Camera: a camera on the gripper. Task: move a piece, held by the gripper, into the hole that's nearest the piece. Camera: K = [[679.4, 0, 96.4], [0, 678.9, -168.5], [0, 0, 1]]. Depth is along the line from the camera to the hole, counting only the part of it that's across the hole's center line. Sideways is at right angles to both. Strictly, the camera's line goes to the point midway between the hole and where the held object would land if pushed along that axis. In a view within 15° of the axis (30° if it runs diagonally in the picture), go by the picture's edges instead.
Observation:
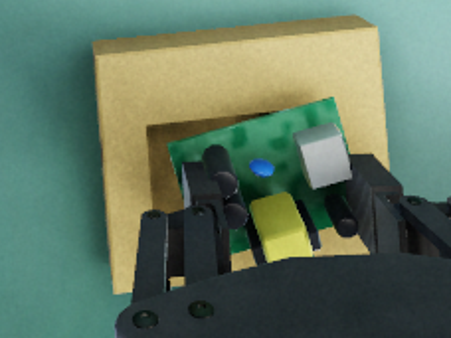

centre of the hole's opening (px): (232, 178)
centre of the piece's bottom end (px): (266, 178)
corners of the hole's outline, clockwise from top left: (145, 125), (308, 107), (318, 231), (155, 251)
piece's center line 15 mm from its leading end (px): (280, 212)
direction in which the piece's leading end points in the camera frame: [0.01, -0.08, 1.00]
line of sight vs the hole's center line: 30 deg
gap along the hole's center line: 9.4 mm
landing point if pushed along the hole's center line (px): (256, 162)
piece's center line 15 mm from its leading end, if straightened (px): (285, 207)

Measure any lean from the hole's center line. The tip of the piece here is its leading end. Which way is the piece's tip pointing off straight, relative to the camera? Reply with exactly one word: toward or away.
toward

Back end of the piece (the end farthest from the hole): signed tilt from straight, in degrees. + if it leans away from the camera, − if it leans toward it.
2°

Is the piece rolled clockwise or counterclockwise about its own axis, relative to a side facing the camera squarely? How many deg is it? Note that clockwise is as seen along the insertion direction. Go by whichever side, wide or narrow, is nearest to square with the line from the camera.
clockwise, 6 deg

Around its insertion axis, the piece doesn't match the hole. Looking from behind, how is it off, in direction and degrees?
Counter-clockwise by 12°

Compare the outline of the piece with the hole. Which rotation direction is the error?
Counterclockwise

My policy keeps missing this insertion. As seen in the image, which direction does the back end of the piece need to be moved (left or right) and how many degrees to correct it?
Right, 7 degrees

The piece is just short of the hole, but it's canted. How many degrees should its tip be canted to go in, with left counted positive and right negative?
+7°

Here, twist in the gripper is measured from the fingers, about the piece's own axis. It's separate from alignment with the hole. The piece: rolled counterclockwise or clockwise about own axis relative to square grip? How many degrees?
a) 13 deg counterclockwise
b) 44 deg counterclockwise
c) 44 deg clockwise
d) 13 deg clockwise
a
